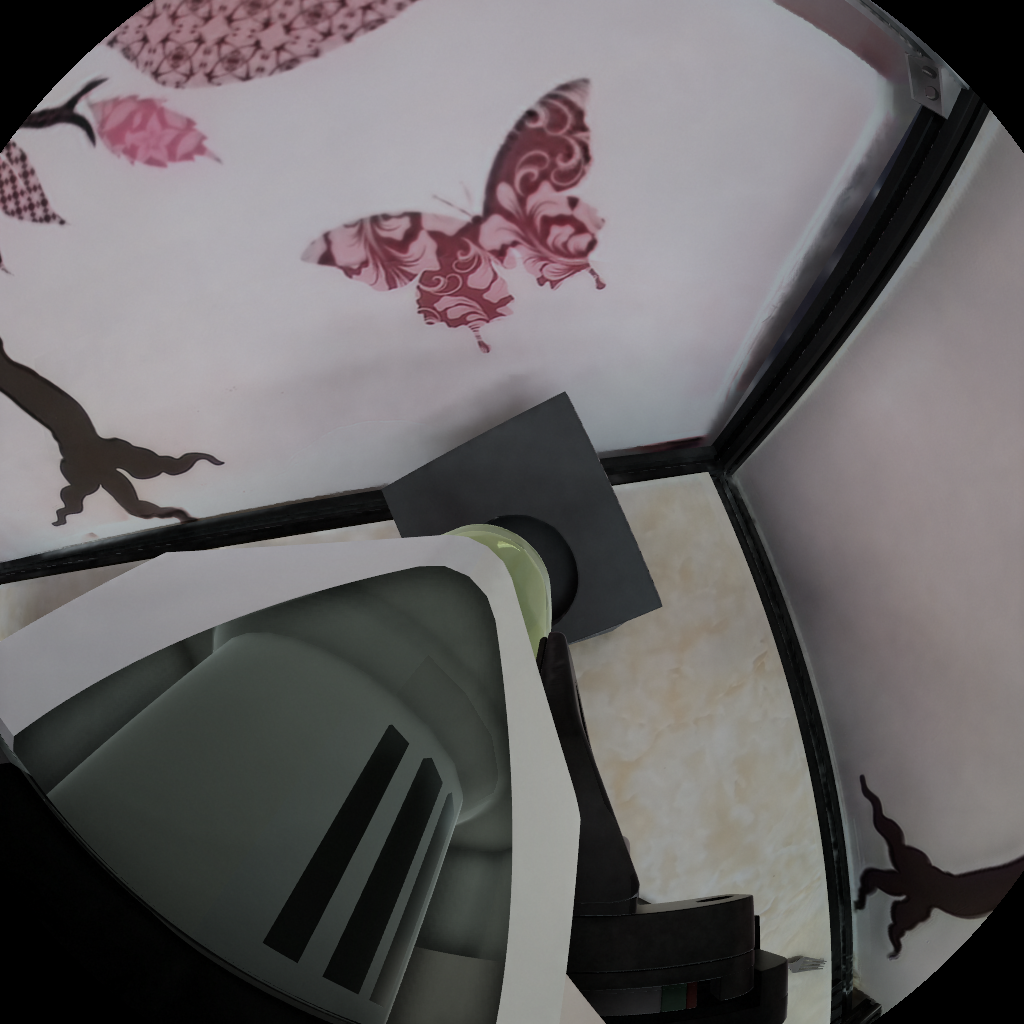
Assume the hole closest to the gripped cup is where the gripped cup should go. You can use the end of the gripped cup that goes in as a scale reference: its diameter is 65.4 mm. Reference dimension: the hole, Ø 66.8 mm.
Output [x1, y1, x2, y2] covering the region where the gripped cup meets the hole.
[360, 450, 590, 680]
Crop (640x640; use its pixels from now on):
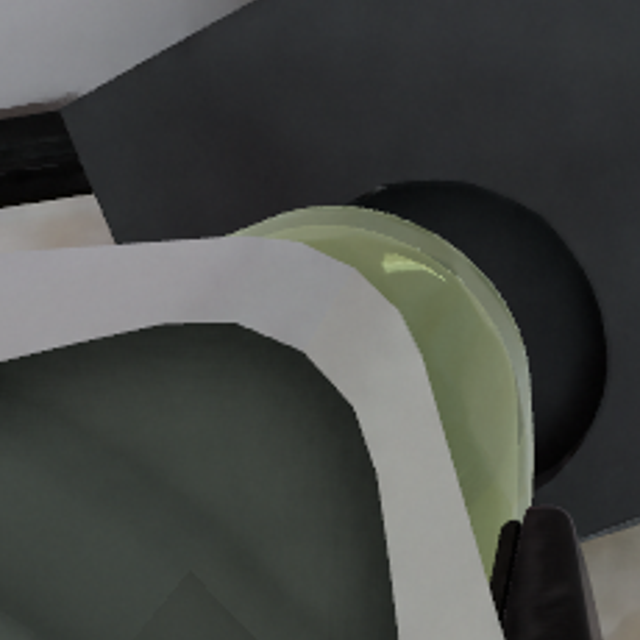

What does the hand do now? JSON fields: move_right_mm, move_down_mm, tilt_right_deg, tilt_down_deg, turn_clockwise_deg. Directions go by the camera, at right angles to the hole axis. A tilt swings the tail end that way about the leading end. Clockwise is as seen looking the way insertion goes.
{"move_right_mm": 7.6, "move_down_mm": 1.4, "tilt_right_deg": -2, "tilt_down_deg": -12, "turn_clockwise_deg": 0}

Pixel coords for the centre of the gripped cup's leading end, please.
(353, 374)

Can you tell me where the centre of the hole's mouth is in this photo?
(434, 351)

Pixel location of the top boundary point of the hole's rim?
(434, 177)

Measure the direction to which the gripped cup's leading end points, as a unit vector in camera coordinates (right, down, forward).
[0.22, -0.27, 0.94]

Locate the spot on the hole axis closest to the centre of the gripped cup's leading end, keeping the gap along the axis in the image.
(396, 384)

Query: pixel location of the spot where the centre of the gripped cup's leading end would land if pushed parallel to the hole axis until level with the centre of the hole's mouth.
(396, 342)

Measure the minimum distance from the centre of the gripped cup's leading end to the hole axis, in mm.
7.7
